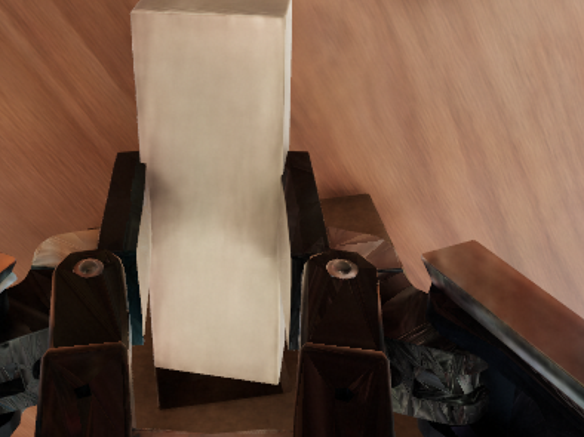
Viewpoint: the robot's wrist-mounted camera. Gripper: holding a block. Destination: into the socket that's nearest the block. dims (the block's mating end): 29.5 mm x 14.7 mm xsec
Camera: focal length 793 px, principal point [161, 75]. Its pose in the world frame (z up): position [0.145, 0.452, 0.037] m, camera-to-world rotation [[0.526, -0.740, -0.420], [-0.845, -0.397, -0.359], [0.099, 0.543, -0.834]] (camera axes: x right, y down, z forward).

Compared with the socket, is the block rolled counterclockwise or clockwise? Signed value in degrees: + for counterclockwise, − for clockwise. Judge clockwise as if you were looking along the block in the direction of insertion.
-18.3
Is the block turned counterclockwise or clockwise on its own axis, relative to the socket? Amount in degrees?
clockwise, 18.3°
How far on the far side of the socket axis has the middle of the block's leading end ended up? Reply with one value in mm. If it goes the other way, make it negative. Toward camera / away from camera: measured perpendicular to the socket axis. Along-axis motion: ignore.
-0.2
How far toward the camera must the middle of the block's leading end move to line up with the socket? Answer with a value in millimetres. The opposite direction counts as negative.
-0.2
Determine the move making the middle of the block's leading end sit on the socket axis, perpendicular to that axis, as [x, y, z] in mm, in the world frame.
[-0.2, 0.3, -0.2]
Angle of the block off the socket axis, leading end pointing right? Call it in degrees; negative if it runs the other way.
-1.3
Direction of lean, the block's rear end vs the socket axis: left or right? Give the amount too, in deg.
right, 1.3°
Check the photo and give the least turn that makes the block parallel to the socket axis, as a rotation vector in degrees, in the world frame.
[5, -7, 2]
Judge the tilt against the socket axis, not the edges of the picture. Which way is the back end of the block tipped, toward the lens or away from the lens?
Away from the lens
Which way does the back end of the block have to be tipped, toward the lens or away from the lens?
Toward the lens
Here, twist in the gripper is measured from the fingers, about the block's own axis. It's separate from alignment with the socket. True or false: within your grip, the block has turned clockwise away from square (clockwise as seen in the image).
True
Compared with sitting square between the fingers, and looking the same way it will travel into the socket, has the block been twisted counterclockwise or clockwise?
clockwise
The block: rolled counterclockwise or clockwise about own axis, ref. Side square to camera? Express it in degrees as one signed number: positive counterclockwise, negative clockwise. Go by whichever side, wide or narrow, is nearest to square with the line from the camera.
-10.9
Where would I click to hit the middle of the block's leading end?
[220, 354]
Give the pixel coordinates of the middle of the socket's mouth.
[220, 369]
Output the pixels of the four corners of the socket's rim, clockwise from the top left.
[152, 348], [277, 332], [292, 392], [158, 410]
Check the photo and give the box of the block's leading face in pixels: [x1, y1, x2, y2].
[154, 328, 284, 385]
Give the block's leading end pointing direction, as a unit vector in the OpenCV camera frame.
[0.06, 0.91, 0.42]
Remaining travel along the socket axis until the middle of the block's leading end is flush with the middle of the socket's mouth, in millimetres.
6.2 mm
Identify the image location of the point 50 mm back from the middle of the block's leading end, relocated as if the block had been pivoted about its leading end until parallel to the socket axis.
[211, 199]
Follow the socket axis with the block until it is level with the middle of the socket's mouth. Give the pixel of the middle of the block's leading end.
[221, 370]
